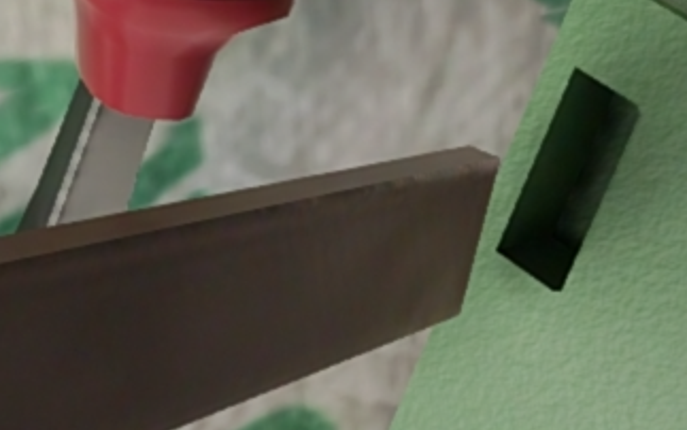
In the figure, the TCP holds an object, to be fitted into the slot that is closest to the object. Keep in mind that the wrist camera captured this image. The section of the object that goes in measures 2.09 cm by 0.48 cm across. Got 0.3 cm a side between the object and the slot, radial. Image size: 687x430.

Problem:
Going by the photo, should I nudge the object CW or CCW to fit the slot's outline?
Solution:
Nudge it 10° CW.
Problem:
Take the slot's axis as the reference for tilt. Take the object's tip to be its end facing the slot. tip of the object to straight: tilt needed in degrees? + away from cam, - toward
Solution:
-6°
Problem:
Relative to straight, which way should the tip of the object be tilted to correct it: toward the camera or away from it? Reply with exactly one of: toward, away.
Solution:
toward
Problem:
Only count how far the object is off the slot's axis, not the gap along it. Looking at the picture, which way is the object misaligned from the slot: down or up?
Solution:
Down
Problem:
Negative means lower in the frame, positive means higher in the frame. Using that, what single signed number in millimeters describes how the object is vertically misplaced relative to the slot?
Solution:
-3.3 mm
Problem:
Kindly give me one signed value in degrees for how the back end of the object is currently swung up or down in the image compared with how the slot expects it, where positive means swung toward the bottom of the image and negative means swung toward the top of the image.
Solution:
+2°
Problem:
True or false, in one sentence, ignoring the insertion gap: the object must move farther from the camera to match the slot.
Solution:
False, it must not move farther from the camera.
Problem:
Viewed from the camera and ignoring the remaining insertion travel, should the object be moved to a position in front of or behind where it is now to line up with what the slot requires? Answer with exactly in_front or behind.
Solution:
in_front
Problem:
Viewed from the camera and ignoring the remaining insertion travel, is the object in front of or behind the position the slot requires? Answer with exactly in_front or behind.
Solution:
behind
